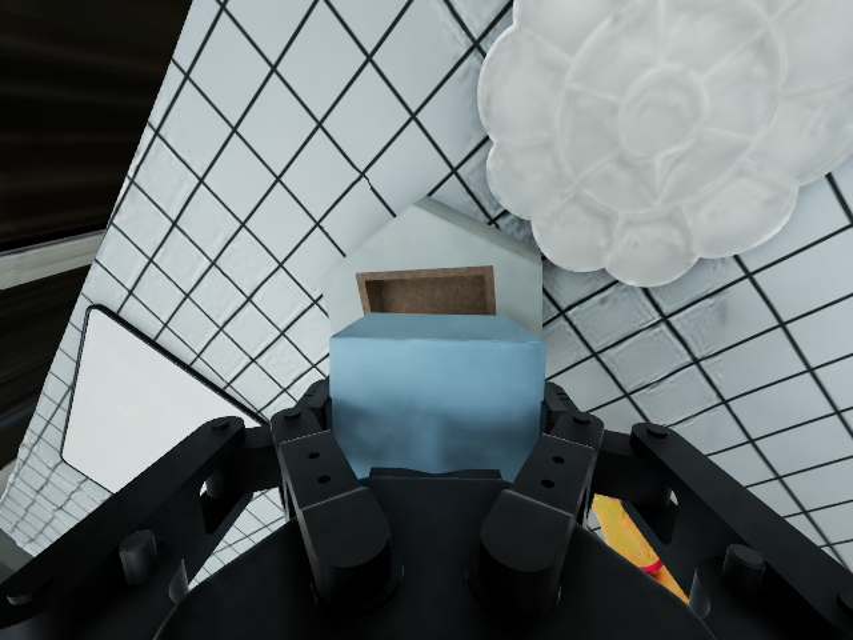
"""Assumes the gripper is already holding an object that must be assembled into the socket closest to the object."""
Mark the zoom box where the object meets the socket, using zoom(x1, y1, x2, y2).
zoom(330, 200, 680, 550)
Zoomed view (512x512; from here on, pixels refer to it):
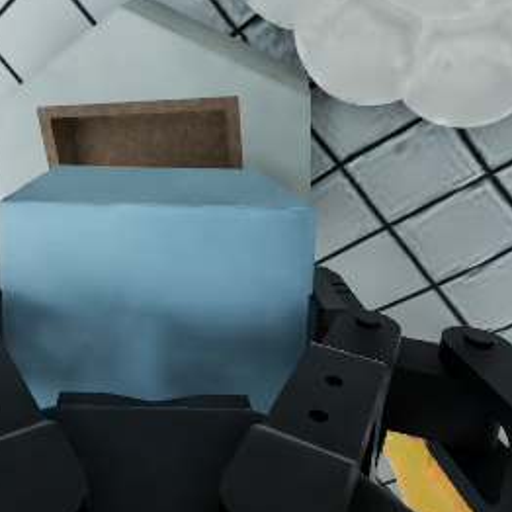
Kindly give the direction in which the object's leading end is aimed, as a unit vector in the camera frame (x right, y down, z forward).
[0.02, -0.13, 0.99]
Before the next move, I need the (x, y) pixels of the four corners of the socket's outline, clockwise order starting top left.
[48, 118], [226, 109], [236, 268], [79, 263]
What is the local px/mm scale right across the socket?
2.3
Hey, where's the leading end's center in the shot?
[154, 264]
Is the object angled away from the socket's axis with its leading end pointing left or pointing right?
left
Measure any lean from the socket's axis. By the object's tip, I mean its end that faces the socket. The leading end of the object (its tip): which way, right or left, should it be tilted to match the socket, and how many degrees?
Right, 5°
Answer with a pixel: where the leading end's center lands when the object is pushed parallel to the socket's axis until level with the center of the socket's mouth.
[174, 207]
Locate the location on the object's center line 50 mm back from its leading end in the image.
[154, 319]
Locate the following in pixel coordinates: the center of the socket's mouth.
[144, 194]
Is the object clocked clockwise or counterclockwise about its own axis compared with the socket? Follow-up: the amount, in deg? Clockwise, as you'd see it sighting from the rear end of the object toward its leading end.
clockwise, 6°
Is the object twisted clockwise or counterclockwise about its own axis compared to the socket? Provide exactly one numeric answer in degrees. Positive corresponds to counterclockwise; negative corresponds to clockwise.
-6
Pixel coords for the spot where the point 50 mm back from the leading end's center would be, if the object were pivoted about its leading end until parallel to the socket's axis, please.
[116, 366]
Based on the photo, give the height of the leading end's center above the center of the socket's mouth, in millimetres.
42.3 mm
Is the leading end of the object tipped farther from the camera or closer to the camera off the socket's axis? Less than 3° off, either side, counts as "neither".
farther
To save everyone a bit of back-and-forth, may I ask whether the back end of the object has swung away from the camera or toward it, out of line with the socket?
Toward
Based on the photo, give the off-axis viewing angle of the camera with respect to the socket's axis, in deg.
31°
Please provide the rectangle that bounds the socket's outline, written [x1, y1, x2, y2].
[48, 109, 236, 268]
